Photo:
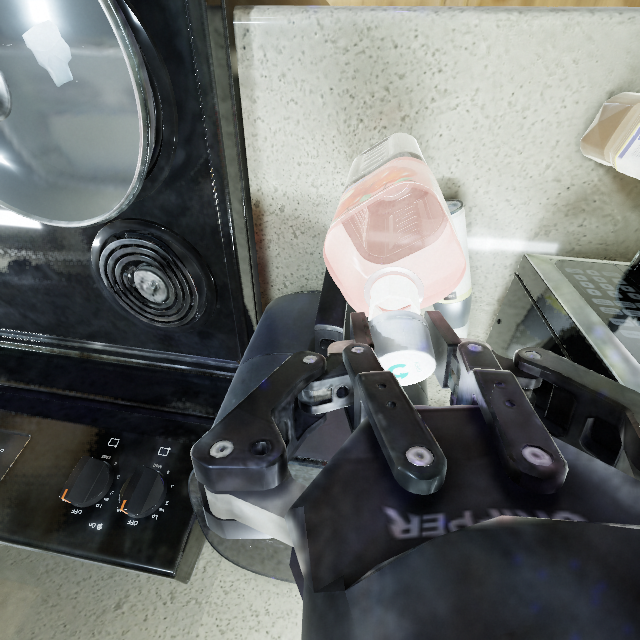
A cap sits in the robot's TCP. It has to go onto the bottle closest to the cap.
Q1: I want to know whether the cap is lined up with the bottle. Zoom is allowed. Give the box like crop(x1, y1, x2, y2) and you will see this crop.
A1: crop(330, 270, 450, 390)
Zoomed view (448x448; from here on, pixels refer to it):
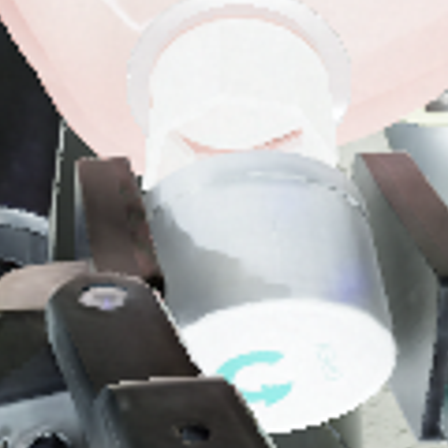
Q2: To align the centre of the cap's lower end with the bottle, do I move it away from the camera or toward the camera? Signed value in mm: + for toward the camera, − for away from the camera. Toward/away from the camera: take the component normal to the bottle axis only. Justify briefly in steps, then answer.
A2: Leading end at [243, 226], bottle at [237, 174]
Gap along the axis ≈ 7.0 mm
Pushed straight on, it lands at [243, 195]
Its miss has a component of 21.1 px away from the camera
Scale that way ≈ 5.92 px/mm
Offset = 21.1 / 5.92 = 3.6 mm
Answer: 3.6
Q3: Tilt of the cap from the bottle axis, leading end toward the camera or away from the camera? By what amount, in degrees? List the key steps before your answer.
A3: If it were straight, the cap would be seen about 38° from end-on
It's seen about 52° from end-on
Its rear end leans 52 - 38 = 14° away from the camera, so its leading end points toward the camera
Answer: toward, 14°
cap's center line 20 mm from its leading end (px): [267, 352]
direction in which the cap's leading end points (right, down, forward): [0.00, -0.76, 0.66]
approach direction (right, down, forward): [0.16, -0.59, 0.79]
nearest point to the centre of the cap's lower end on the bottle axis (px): [238, 205]
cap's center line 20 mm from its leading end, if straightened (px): [246, 328]
